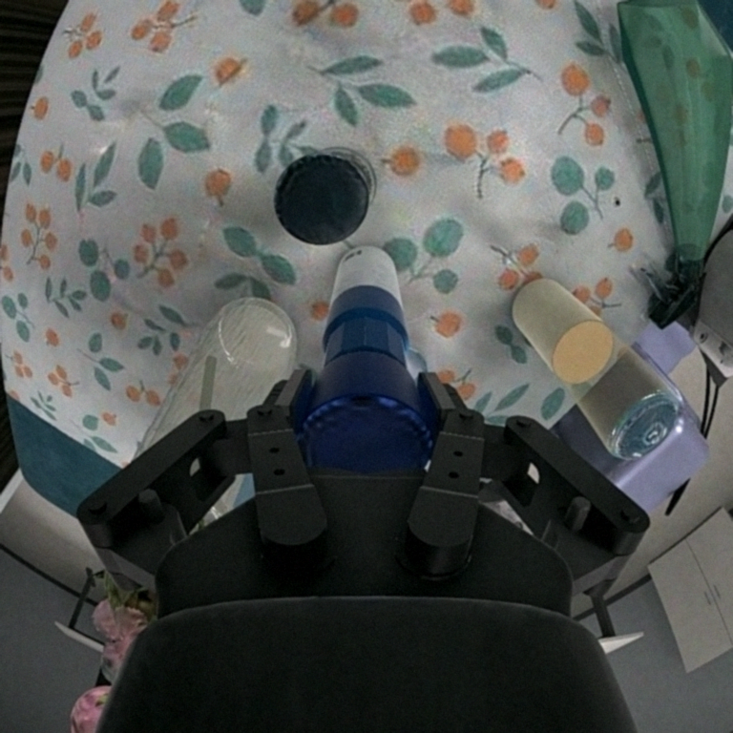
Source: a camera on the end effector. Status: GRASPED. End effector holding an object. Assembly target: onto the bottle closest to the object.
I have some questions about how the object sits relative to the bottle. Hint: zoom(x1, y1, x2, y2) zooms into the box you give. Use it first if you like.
zoom(240, 300, 450, 510)
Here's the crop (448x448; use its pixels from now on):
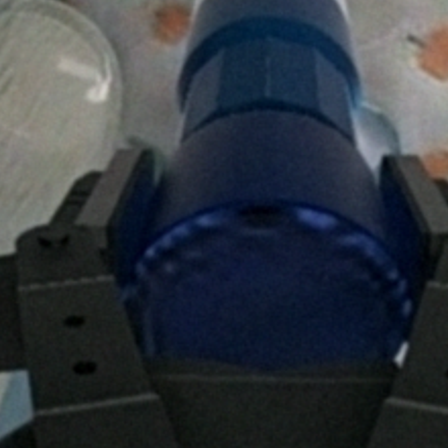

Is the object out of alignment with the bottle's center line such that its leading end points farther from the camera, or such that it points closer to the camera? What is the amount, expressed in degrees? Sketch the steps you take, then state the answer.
If it were straight, the object would be seen about 38° from end-on
It's seen about 34° from end-on
Its rear end leans 38 - 34 = 4° closer to the camera, so its leading end points farther from the camera
Answer: Farther, 4°

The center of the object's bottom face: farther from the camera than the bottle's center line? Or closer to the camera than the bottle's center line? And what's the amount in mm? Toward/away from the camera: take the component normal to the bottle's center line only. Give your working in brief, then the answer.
Leading end at (266, 210), bottle at (267, 182)
Gap along the axis ≈ 9.2 mm
Pushed straight on, it lands at (267, 183)
Its miss has a component of 1.2 px farther from the camera
Scale that way ≈ 3.82 px/mm
Offset = 1.2 / 3.82 = 0.3 mm
Answer: Farther, 0.3 mm

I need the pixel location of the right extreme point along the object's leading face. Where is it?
(378, 211)

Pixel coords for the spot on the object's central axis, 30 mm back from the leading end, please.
(265, 308)

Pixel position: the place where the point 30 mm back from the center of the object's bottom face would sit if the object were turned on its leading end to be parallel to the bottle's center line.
(264, 315)

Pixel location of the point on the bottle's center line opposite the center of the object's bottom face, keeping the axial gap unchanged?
(266, 209)
